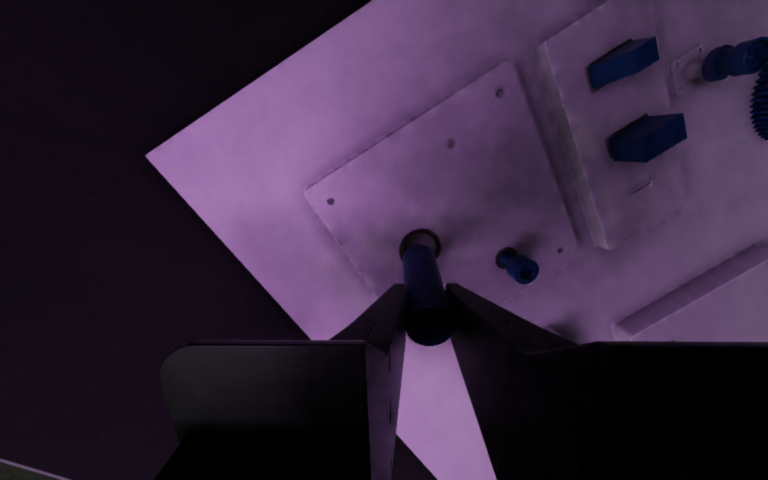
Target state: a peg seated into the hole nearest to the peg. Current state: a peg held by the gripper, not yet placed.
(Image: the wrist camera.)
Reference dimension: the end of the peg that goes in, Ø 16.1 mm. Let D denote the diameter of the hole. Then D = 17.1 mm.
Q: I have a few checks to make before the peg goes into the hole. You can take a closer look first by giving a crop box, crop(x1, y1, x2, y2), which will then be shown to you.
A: crop(350, 210, 500, 360)
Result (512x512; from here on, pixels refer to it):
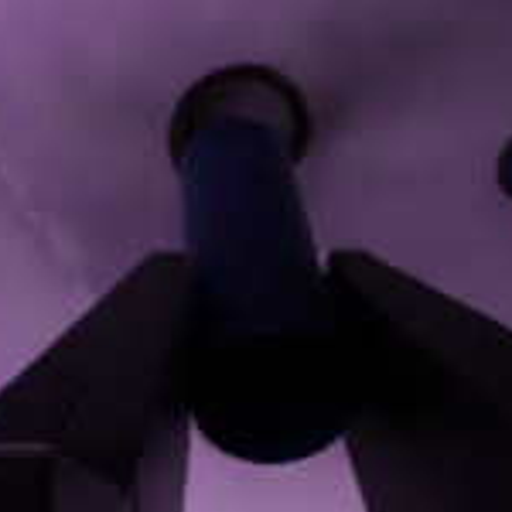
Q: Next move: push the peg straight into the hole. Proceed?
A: Not yet. Tilt the peg's tail end 10 degrees right and 5 degrees toward the top of the picture, pivoting on its leading end. Move the peg 2 mm right and 2 mm toward the top of the picture. Then guide it straight in.
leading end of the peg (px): (234, 166)
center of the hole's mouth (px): (239, 134)
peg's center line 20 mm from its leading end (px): (247, 241)
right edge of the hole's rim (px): (294, 131)
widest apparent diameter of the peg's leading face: 112 px
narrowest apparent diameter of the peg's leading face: 98 px
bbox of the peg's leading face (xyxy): [178, 115, 290, 215]
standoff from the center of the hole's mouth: 7 mm
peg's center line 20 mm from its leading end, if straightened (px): (275, 227)
